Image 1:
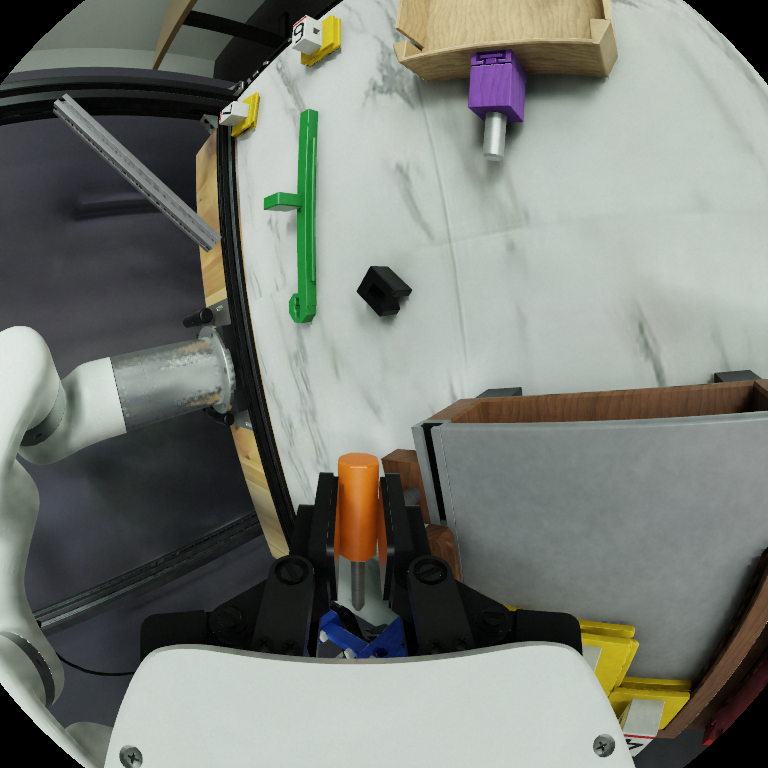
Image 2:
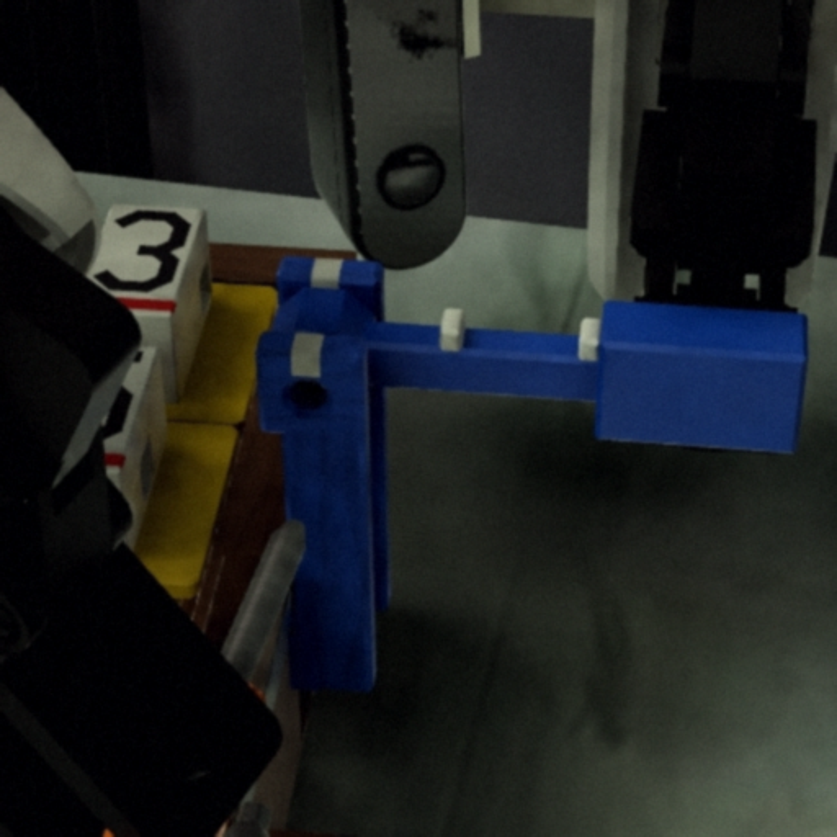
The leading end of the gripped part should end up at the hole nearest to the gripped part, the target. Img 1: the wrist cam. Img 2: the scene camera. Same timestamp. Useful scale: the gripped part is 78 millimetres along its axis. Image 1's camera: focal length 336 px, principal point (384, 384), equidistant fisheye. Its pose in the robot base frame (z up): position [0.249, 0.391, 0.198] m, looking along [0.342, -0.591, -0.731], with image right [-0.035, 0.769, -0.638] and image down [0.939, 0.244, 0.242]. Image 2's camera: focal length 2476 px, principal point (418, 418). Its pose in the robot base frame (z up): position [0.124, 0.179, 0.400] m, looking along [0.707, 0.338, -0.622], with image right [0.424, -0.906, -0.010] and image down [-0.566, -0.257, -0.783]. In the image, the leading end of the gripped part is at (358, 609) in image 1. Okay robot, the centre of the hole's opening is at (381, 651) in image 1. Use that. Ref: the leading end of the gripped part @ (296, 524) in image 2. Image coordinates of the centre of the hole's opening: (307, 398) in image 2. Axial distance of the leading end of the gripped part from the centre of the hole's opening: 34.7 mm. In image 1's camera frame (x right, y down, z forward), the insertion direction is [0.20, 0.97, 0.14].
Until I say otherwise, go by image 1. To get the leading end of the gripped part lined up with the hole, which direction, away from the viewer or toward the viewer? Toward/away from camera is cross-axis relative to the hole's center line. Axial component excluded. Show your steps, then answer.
Image 1: leading end at (358, 609), hole at (381, 651)
Image 2: leading end at (296, 524), hole at (307, 398)
Let g be the gap along the axis, d the offset away from image 1's camera, and s the offset to the right in image 1
s ≈ -3.1 mm
In image 1 it looks 23.2 mm out along the axis: 0.62 g + 0.79 d + 0.01 s = 23.2
In image 2 it looks 3.3 mm across the axis (right is positive): 0.94 d - 0.33 s = 3.3
Solving: g = 34.4 mm, d = 2.4 mm
So: toward
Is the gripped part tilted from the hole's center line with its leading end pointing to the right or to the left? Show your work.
Leading end at (358, 609)
50 mm back along its center line: (358, 523)
If it were straight, that would be at (328, 525)
The difference has a component of 28.5 px to the right
At about 2.49 px/mm, that's 28.5 / 2.49 = 11.4 mm
Its rear end leans asin(11.4 / 50) = 13° that way, so its leading end points to the left
So: left
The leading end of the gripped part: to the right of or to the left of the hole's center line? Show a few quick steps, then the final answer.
Leading end at (358, 609), hole at (381, 651)
Gap along the axis ≈ 34.7 mm
Pushed straight in, it lands at (374, 650)
Its miss has a component of 5.9 px to the left
Scale that way ≈ 1.91 px/mm
Offset = 5.9 / 1.91 = 3.1 mm
So: left
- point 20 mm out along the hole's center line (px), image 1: (372, 629)
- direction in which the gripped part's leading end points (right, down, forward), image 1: [-0.03, 0.99, 0.13]
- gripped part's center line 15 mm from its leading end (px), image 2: (266, 593)
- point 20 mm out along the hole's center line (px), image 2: (288, 471)
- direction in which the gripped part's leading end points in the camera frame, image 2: [0.29, -0.72, 0.63]
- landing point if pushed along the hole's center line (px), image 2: (327, 394)
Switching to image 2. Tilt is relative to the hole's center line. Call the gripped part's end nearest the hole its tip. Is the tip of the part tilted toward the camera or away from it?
toward
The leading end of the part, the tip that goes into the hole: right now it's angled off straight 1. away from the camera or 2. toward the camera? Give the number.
2
